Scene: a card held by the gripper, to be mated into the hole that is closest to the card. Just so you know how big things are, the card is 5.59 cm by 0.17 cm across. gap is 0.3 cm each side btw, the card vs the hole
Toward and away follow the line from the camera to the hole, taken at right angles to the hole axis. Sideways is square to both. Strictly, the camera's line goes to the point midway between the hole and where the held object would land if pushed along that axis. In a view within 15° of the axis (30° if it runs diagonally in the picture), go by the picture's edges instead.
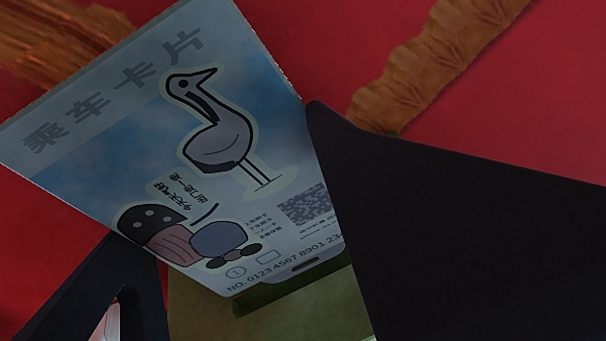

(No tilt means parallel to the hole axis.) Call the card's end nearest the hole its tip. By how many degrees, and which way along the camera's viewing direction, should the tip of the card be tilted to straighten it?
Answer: 8° toward the camera
